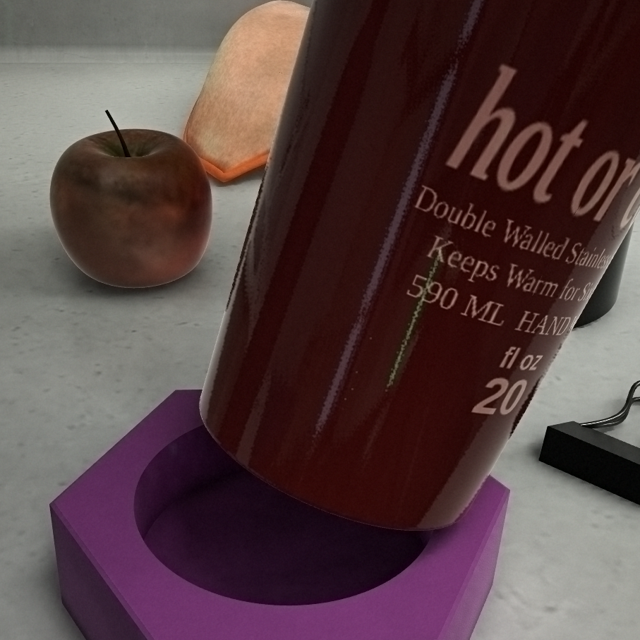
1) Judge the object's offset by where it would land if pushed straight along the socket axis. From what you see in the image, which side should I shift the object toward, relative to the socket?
The left
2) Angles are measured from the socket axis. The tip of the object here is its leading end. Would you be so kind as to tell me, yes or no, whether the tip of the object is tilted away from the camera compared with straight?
No
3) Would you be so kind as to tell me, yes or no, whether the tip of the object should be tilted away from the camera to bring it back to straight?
Yes
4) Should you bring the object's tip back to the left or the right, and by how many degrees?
The right, 18°
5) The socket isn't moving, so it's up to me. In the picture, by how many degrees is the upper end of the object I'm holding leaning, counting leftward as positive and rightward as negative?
-18°
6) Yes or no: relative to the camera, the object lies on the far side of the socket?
Yes
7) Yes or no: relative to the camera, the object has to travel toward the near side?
Yes
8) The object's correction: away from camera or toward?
Toward the camera.
